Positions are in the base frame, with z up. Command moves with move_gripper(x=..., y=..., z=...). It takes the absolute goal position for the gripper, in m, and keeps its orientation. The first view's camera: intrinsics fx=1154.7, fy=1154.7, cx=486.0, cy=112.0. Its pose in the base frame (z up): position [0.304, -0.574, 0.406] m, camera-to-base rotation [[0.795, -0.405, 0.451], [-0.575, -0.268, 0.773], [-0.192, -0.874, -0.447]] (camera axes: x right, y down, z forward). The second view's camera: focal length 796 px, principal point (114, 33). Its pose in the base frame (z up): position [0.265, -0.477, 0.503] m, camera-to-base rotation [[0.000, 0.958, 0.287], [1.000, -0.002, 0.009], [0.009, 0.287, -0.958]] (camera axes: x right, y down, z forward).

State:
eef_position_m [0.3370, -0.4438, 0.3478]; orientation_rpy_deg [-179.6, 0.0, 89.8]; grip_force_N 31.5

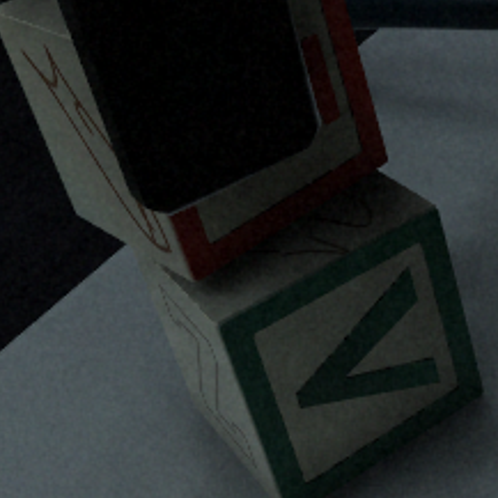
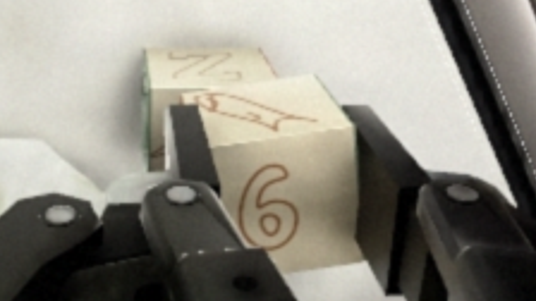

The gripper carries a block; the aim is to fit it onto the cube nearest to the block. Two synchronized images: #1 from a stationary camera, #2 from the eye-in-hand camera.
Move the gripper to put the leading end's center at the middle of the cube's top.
move_gripper(x=0.3387, y=-0.4525, z=0.3461)
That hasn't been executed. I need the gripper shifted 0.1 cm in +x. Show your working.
Now at [0.3370, -0.4438, 0.3478]
Move by [0.0010, 0.0000, 0.0000]
x: 0.3370 + 0.0010 = 0.3380
y: -0.4438 + 0.0000 = -0.4438
z: 0.3478 + 0.0000 = 0.3478
Answer: move_gripper(x=0.3380, y=-0.4438, z=0.3478)
